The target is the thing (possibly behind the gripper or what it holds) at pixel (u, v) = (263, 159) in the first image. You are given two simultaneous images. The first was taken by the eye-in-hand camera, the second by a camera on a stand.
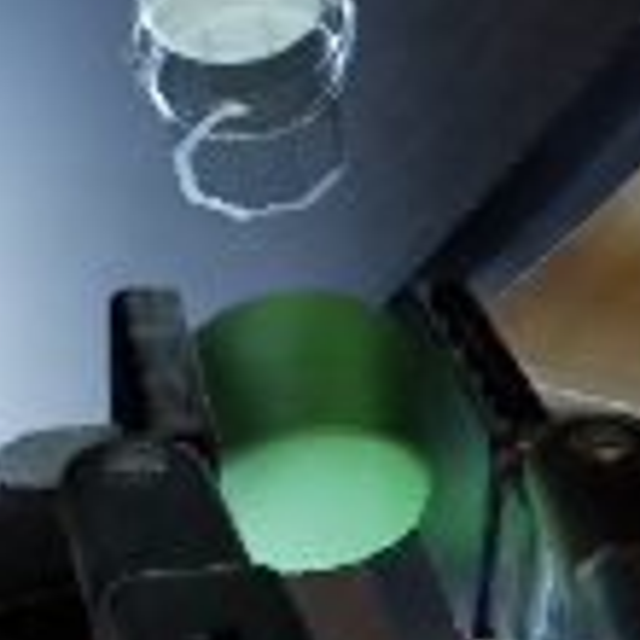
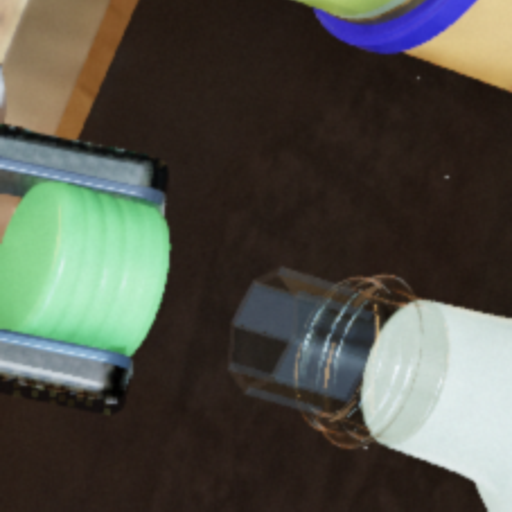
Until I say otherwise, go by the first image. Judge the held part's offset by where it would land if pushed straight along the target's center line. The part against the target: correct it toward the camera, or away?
toward the camera

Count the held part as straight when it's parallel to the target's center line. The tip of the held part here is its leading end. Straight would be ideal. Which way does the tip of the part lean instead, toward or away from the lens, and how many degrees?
Away from the lens, 6°

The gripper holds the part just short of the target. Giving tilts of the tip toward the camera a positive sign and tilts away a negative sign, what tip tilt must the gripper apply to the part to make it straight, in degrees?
+6°
